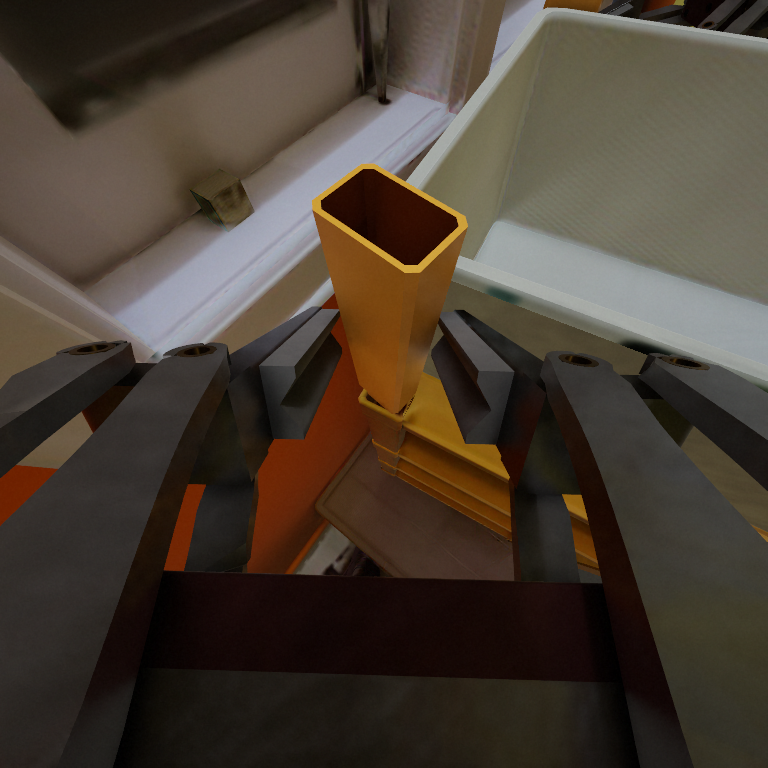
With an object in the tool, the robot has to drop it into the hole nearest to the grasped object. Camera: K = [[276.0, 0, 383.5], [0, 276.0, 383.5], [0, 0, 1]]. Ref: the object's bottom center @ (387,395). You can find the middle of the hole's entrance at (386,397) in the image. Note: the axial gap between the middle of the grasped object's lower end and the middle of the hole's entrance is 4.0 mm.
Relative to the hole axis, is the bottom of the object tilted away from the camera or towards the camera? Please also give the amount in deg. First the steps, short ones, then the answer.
If it were straight, the object would be seen about 20° from end-on
It's seen about 18° from end-on
Its top leans 20 - 18 = 2° towards the camera, so its bottom points away from the camera
Final answer: 2° away
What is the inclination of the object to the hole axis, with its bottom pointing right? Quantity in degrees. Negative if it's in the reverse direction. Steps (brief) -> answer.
Bottom at (387,395)
50 mm back along its center line: (387,367)
If it were straight, that would be at (386,364)
The difference has a component of 0.9 px right
At about 1.83 px/mm, that's 0.9 / 1.83 = 0.5 mm
Its top leans asin(0.5 / 50) = 1° that way, so its bottom points left
Final answer: -1
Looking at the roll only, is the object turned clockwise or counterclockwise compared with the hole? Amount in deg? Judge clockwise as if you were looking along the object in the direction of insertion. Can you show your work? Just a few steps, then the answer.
Across its bottom, its midline runs from (373,384) to (401,407)
Matched to the hole, that would run from (371,387) to (403,403)
So it's rolled about 13° clockwise
Final answer: 13° clockwise
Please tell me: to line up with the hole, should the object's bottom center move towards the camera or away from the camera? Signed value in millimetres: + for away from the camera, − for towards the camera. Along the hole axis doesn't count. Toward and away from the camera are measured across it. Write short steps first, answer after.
Bottom at (387,395), hole at (386,397)
Gap along the axis ≈ 4.0 mm
Pushed straight in, it lands at (387,397)
Its miss has a component of 0.5 px towards the camera
Scale that way ≈ 1.29 px/mm
Offset = 0.5 / 1.29 = 0.4 mm
Final answer: 0.4
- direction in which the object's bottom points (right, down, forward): [0.01, 0.35, 0.94]
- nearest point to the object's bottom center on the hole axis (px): (386,395)
